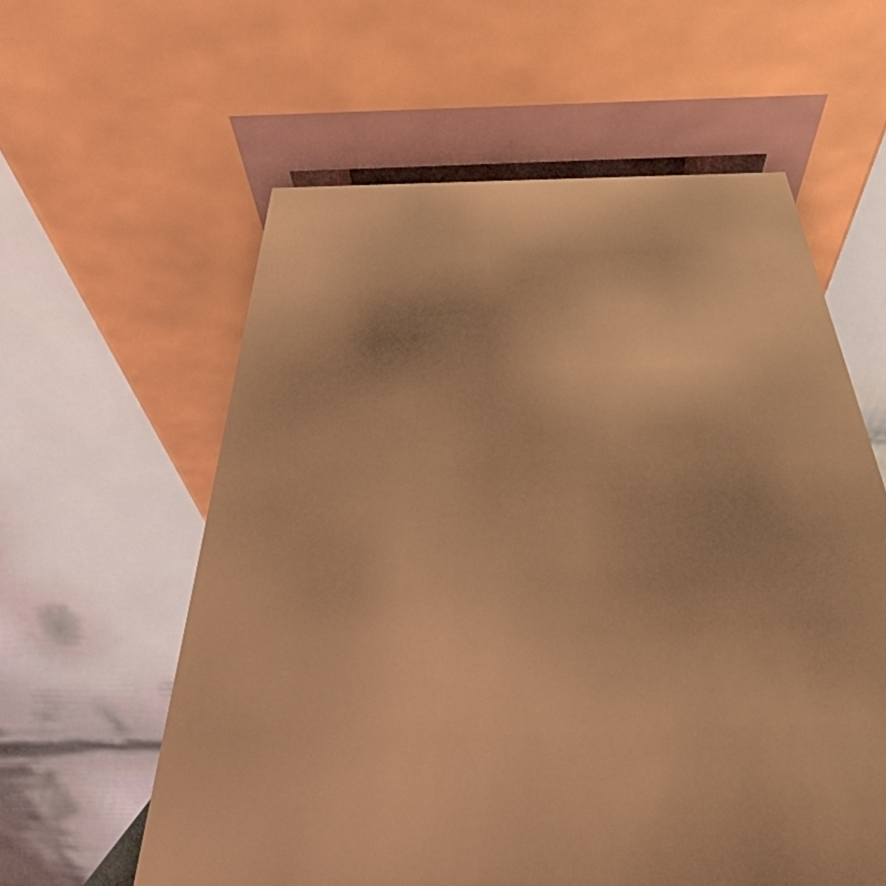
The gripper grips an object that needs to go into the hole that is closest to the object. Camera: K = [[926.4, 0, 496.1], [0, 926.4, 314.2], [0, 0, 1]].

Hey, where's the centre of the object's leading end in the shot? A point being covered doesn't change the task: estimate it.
(528, 407)
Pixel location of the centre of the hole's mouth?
(527, 386)
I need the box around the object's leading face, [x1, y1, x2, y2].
[272, 172, 785, 547]
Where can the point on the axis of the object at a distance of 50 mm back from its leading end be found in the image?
(547, 840)
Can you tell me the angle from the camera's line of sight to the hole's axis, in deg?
54°
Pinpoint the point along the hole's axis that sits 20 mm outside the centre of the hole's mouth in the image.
(535, 516)
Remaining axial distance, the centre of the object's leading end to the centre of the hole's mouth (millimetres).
6.5 mm
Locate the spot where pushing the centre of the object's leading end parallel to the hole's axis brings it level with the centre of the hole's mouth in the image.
(525, 368)
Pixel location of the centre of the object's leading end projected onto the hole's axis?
(530, 426)
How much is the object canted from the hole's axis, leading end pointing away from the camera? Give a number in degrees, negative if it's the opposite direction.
-1
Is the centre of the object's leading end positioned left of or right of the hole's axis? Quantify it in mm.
left, 0.1 mm
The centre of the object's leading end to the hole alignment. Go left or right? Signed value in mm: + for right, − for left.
0.1
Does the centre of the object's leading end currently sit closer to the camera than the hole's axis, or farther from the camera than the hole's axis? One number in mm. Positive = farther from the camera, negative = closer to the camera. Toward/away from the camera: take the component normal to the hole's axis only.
-4.3
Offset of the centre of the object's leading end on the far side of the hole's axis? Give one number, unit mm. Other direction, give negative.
-4.3
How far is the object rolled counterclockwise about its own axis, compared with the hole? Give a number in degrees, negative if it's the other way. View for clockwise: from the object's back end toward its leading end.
0
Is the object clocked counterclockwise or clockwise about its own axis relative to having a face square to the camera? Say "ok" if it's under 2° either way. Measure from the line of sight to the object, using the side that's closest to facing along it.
ok
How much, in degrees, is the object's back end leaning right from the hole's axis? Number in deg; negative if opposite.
-1
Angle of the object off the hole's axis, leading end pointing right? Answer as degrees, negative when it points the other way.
1
